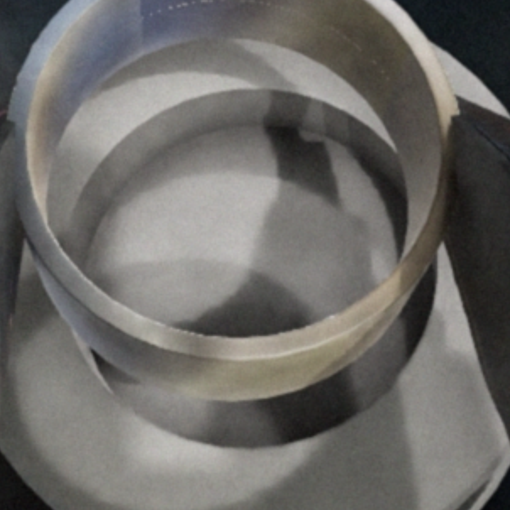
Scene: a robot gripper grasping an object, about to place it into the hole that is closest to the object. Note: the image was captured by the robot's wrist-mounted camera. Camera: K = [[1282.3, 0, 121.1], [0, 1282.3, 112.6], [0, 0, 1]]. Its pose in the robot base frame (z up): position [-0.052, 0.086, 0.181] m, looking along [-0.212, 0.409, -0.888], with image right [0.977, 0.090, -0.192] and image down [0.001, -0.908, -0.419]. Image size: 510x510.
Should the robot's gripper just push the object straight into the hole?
No. Swing the object's rear end 7.8 deg left and 4.3 deg farther from the camera, pivoting on its bottom. Then push it straight in.
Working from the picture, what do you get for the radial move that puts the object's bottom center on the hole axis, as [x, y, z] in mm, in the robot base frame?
[0.1, -0.4, 0.0]
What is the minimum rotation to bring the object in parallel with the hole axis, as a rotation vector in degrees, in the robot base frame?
[-1, -9, 0]
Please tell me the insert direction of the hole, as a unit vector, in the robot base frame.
[0.00, 0.00, -1.00]
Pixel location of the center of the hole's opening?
(244, 257)
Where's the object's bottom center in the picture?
(225, 200)
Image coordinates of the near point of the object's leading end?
(288, 394)
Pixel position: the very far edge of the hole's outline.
(191, 98)
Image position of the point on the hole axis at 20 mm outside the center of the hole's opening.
(224, 198)
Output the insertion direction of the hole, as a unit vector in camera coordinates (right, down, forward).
[0.19, 0.42, 0.89]
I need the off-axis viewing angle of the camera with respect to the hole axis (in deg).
19.5 deg
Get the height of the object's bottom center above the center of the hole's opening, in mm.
18.3 mm
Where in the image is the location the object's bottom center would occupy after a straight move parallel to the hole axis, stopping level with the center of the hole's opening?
(243, 254)
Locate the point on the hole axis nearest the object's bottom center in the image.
(226, 204)
